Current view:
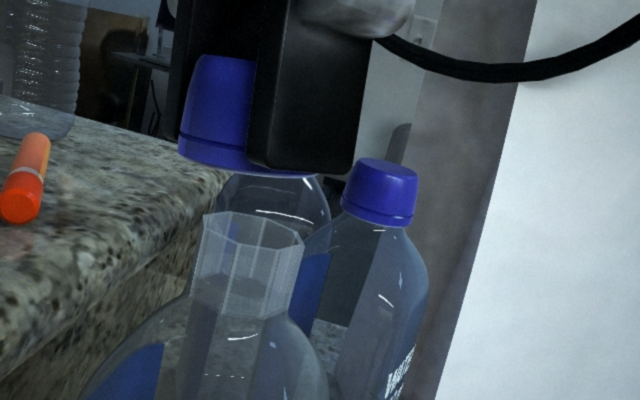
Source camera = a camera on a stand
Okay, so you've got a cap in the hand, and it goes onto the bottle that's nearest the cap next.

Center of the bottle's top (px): (253, 230)
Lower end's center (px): (251, 164)
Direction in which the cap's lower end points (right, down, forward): [-0.15, 0.97, 0.19]
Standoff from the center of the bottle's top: 18 mm
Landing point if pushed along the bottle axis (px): (233, 239)
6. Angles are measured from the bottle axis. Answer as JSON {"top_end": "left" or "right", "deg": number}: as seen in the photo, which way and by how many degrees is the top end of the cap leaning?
{"top_end": "left", "deg": 6.1}
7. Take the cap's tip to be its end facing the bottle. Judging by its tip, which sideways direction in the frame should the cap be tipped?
Left
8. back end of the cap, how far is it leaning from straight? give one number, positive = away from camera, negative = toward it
+3.3°
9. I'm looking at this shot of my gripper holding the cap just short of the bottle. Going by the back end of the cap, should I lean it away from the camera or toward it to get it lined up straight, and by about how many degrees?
Toward the camera, 3.3°
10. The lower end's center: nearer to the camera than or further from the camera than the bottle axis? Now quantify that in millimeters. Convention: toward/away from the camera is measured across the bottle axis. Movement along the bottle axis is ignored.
Nearer, 10 mm
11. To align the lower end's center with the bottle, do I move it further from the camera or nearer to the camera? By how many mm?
Further, 10 mm
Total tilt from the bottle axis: 6.9°
